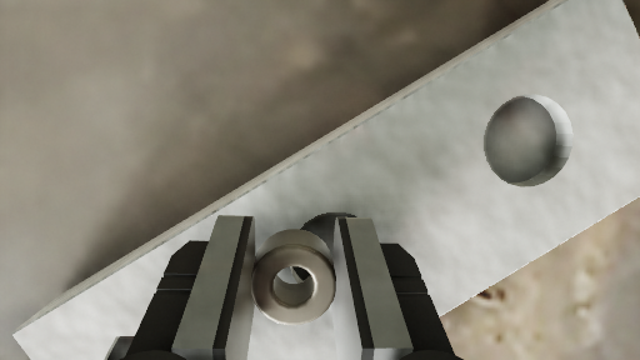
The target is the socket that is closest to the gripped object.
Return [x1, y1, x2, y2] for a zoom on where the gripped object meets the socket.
[130, 100, 390, 360]
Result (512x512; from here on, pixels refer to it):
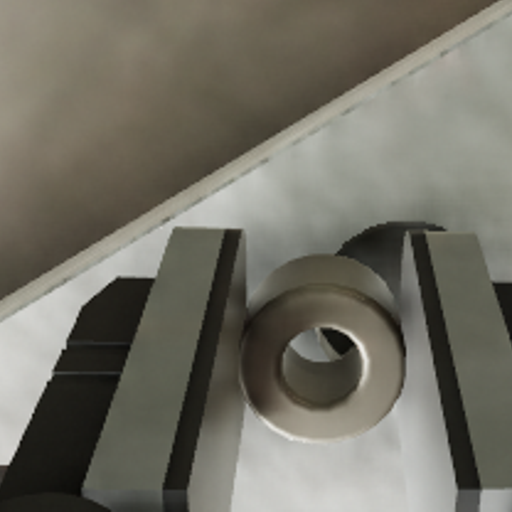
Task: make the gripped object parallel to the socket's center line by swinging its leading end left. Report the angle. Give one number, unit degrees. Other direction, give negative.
2.1
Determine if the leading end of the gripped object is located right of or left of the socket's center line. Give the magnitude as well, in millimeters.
Left, 9 mm
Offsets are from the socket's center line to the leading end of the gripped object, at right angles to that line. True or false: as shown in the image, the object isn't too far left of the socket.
False
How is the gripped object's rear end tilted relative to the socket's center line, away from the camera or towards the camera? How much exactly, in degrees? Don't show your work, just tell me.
Away, 4.3°
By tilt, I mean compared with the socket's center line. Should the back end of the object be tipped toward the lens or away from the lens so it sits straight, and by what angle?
Toward the lens, 4.3°
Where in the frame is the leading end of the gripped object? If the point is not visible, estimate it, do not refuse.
(322, 325)
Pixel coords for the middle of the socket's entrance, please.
(404, 309)
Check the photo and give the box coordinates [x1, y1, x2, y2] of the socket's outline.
[313, 220, 494, 397]
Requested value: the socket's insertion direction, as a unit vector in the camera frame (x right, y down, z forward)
[-0.07, -0.13, 0.99]
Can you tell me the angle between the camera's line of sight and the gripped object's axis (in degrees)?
22.3°
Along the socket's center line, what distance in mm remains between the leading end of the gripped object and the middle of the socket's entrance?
2 mm
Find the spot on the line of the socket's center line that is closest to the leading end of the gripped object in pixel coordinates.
(406, 315)
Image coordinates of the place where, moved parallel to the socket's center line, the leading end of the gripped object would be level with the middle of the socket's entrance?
(322, 320)
